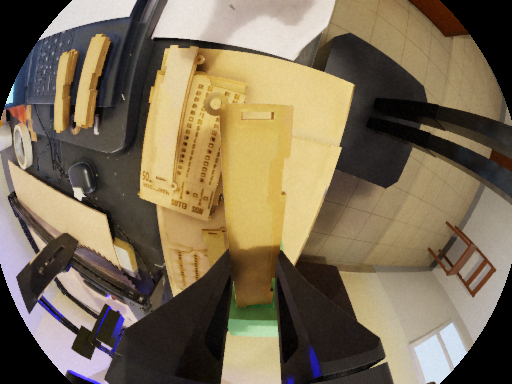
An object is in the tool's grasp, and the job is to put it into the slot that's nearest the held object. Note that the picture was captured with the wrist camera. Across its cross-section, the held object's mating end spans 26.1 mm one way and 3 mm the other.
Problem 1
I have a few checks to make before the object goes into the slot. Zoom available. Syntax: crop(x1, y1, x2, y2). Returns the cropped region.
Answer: crop(190, 200, 310, 320)
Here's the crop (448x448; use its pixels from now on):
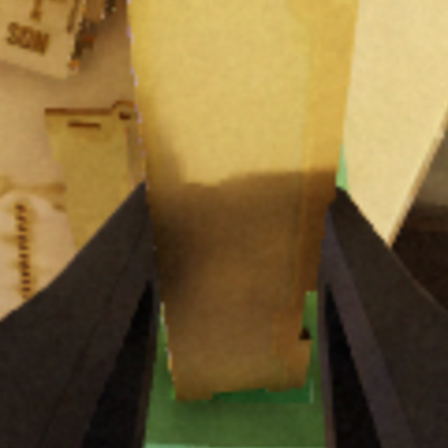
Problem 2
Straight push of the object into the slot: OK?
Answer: No. Turn the object 10° clockwise, as seen from its rear end. Then slide it straight in.
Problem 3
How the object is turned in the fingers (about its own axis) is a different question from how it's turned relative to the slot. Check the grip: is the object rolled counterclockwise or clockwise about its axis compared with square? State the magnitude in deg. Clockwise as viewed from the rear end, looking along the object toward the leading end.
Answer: 9° counterclockwise
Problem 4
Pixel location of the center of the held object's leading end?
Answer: (238, 390)
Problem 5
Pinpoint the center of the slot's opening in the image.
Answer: (241, 389)
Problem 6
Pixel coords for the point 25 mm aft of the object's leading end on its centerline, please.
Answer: (239, 327)
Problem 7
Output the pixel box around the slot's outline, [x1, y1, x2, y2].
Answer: [169, 374, 313, 402]
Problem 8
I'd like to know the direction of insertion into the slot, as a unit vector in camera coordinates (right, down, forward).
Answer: [0.00, 0.89, 0.45]
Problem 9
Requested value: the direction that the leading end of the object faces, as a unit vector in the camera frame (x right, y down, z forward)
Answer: [-0.01, 0.88, 0.47]
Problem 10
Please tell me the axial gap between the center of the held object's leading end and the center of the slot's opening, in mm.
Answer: 1
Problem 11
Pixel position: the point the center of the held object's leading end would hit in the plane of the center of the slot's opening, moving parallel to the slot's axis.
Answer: (238, 391)
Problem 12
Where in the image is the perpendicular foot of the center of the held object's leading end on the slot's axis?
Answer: (241, 388)
